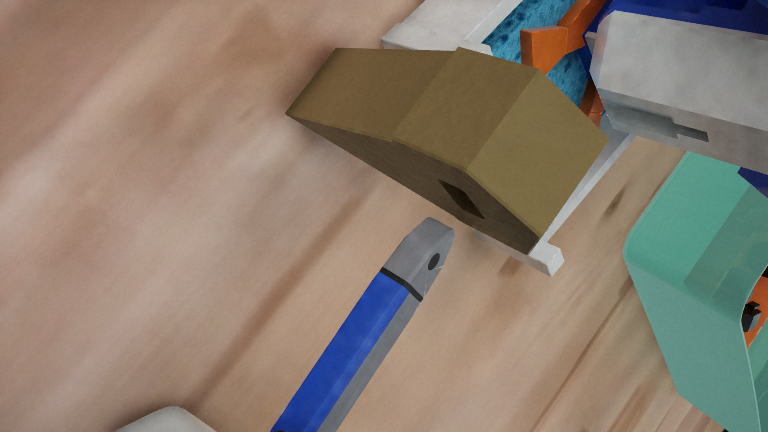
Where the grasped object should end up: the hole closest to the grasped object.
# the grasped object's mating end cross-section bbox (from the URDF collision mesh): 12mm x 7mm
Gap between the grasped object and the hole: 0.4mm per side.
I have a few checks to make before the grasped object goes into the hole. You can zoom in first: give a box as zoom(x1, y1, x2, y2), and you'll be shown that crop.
zoom(280, 90, 610, 420)
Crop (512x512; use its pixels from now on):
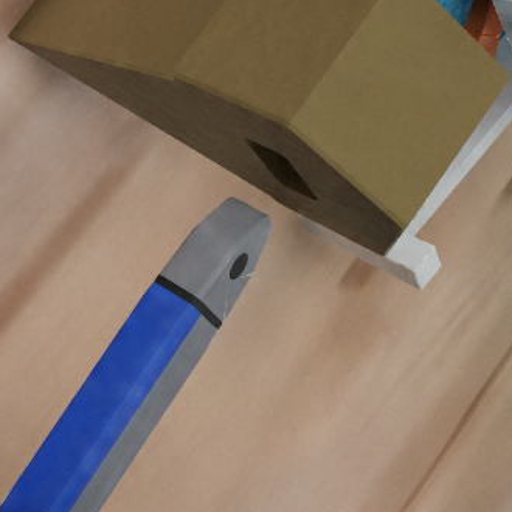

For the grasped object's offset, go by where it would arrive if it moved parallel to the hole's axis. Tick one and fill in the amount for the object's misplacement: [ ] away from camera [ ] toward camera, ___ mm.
Away from camera, 2.4 mm

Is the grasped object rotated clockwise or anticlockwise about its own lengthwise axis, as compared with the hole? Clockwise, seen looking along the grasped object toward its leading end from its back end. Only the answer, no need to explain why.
clockwise

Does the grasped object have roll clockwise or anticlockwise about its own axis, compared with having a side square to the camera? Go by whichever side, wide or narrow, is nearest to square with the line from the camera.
anticlockwise

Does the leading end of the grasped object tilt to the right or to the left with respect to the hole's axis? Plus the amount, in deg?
left, 2°

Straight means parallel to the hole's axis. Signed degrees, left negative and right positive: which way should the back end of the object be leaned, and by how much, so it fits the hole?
-2°

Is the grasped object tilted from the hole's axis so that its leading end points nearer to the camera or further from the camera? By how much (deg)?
further, 1°
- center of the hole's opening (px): (282, 170)
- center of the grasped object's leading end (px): (252, 208)
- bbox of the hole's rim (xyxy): [241, 135, 321, 203]
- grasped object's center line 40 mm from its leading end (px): (82, 461)
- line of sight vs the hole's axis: 77°
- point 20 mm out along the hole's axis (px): (194, 292)
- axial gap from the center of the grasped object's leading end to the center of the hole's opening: 6.0 mm
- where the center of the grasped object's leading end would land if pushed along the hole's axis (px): (278, 172)
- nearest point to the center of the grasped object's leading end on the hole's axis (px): (256, 206)
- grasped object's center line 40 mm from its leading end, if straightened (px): (74, 455)
